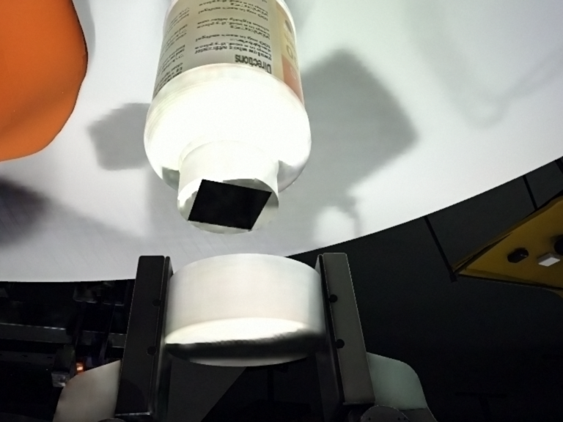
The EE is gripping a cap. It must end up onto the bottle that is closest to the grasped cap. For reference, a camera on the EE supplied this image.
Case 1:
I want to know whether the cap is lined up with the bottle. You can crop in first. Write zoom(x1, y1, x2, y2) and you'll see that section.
zoom(70, 50, 370, 350)
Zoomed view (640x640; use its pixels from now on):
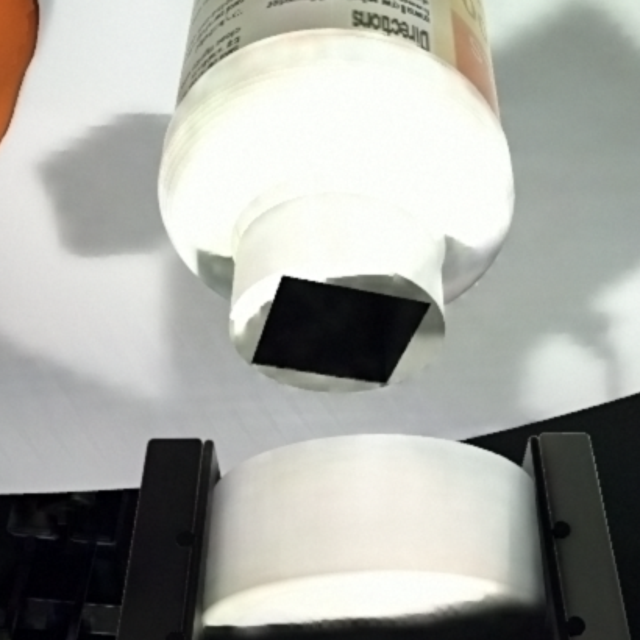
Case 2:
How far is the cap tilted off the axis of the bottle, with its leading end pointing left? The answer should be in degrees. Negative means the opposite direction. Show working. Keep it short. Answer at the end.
Leading end at x=376, y=507
10 mm back along its center line: x=376, y=587
If it were straight, that would be at x=377, y=585
The difference has a component of 1.1 px left
At about 8.68 px/mm, that's 1.1 / 8.68 = 0.1 mm
Its back end leans asin(0.1 / 10) = 1° that way, so its leading end points right
Final answer: -1
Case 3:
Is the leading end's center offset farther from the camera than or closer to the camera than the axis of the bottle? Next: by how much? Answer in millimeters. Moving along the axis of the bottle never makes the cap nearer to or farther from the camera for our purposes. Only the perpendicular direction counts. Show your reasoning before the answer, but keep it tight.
Leading end at x=376, y=507, bottle at x=338, y=333
Gap along the axis ≈ 29.7 mm
Pushed straight on, it lands at x=373, y=315
Its miss has a component of 17.5 px closer to the camera
Scale that way ≈ 4.31 px/mm
Offset = 17.5 / 4.31 = 4.1 mm
Final answer: Closer, 4.1 mm
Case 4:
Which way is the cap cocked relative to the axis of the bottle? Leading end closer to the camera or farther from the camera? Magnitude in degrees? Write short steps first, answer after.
If it were straight, the cap would be seen about 63° from end-on
It's seen about 68° from end-on
Its back end leans 68 - 63 = 5° farther from the camera, so its leading end points closer to the camera
Final answer: Closer, 5 deg
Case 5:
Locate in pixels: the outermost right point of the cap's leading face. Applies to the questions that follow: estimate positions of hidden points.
x=535, y=505
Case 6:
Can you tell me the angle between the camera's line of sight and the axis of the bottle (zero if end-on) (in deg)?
53 deg
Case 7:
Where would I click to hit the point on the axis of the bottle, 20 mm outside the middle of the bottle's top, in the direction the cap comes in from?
x=337, y=454
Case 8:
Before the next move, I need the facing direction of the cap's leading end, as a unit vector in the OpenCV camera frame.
[-0.04, -0.84, 0.53]
